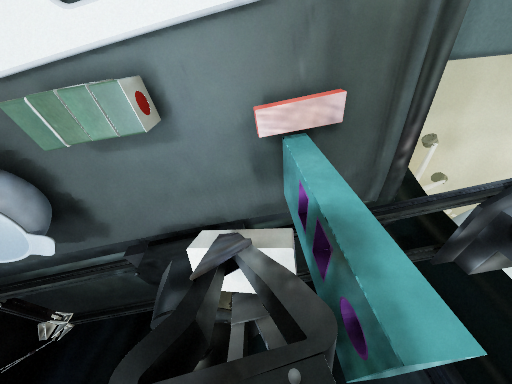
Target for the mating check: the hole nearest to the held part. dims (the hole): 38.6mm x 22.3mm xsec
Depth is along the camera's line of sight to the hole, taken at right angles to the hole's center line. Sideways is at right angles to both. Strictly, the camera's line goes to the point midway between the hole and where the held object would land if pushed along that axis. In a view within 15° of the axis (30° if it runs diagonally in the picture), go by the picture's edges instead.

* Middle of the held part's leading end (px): x=296, y=261
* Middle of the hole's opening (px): x=320, y=250
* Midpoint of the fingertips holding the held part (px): x=238, y=258
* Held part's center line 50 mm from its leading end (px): x=225, y=259
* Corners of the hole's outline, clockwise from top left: x=317, y=219, x=331, y=249, x=323, y=279, x=312, y=251
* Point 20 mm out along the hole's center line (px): x=291, y=255
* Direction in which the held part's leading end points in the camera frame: [0.98, -0.05, -0.21]
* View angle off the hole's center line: 74 degrees
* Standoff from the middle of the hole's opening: 17.5 mm
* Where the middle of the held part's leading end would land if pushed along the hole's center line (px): x=322, y=257
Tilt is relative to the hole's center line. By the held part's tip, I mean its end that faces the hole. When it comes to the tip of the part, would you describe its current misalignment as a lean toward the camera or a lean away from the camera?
Toward
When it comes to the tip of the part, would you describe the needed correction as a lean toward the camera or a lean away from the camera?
Away
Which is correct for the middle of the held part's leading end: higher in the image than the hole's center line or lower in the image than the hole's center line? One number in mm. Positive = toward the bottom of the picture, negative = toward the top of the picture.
+4.7
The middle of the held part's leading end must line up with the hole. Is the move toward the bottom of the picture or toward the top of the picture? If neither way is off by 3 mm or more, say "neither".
Up
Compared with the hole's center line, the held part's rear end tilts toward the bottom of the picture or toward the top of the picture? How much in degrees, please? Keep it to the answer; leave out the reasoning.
Up, 10 degrees
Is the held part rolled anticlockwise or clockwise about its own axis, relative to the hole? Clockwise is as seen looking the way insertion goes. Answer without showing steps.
Anticlockwise
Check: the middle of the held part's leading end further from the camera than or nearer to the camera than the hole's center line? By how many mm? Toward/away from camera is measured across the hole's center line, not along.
Unclear from this view: somewhere between 4.0 mm nearer and 6.0 mm further. I'd look again from closer, or from another side.
